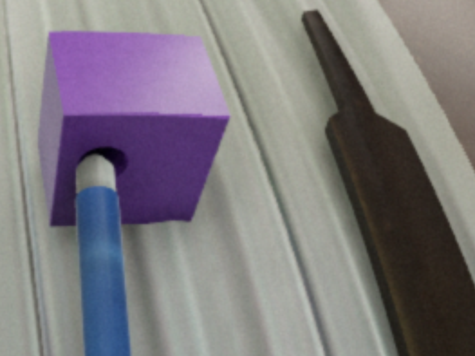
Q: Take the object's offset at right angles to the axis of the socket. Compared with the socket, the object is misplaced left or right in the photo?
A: Left
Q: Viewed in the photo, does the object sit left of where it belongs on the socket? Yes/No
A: Yes
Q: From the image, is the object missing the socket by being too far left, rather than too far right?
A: Yes
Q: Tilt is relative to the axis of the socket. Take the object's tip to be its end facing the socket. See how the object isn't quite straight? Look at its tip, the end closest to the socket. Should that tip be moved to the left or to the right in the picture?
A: Left
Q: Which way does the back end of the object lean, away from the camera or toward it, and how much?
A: Away from the camera, 3 degrees.
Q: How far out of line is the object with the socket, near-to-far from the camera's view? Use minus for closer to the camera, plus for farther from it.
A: -5 mm
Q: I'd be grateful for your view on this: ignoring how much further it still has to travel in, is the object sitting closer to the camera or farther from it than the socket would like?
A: closer
